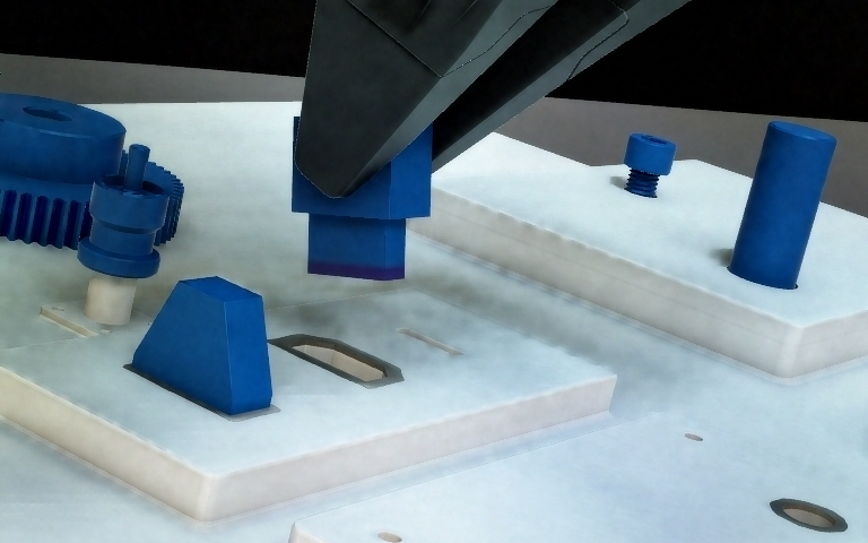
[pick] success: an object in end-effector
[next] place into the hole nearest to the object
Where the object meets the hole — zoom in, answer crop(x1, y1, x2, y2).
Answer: crop(190, 140, 520, 470)
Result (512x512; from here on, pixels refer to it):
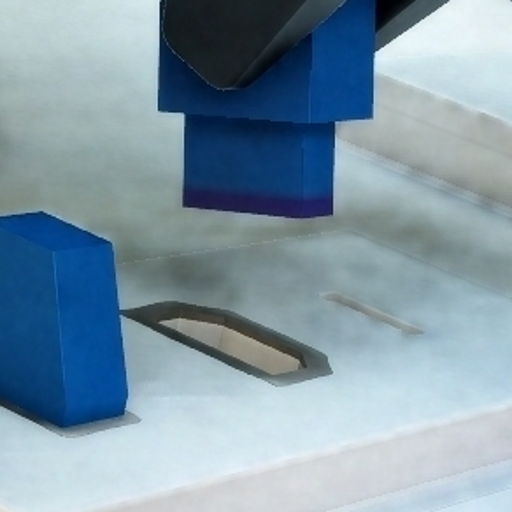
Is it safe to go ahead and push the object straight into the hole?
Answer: No. Tilt the object's tail end 11° to the right and 9° toward the viewer, pivoting on its leading end. Then guide it straight in.
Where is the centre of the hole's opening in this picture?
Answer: [235, 340]
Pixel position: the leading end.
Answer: [262, 210]
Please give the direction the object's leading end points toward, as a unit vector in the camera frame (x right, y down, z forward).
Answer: [-0.03, 0.99, 0.10]
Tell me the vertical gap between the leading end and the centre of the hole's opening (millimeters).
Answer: 15
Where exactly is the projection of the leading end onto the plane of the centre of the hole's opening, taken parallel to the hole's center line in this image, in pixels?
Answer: [233, 339]
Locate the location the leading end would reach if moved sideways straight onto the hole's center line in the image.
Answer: [265, 211]
